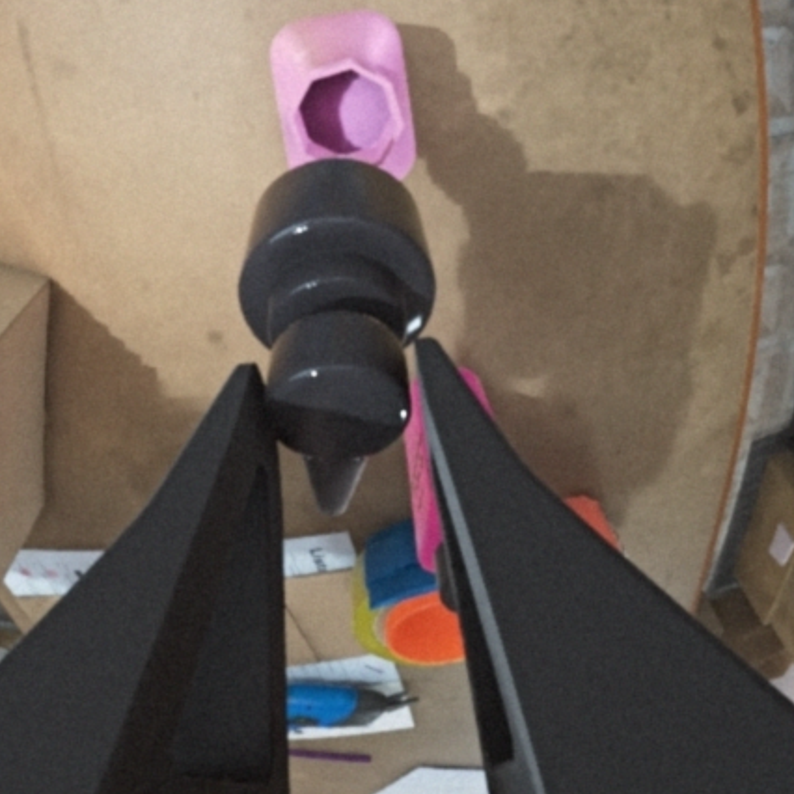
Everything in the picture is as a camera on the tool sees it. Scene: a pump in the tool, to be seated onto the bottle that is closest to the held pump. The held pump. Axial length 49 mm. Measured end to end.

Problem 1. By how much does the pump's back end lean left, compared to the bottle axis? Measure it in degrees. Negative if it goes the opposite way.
0

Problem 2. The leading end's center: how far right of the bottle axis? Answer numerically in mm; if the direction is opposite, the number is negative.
-2.3

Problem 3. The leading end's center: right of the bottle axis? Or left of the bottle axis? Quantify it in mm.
2.3 mm left

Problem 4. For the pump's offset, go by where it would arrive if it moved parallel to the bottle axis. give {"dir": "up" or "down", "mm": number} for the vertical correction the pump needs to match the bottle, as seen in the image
{"dir": "up", "mm": 18.0}

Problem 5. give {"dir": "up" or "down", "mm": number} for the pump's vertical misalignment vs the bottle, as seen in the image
{"dir": "down", "mm": 18.0}

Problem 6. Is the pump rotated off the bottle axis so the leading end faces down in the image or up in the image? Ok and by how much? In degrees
13° up

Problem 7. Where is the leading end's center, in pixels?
[336, 236]

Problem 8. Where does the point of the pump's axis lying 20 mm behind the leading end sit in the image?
[337, 296]

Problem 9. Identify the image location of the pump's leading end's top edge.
[338, 157]

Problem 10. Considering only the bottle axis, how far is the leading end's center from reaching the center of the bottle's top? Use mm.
Hard to tell when looking along the axis: roughly 35 to 52 mm. A side view would help.

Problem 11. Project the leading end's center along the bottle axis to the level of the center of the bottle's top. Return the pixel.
[336, 189]

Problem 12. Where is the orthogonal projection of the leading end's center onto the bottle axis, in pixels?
[349, 149]

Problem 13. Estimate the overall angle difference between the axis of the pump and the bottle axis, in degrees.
13
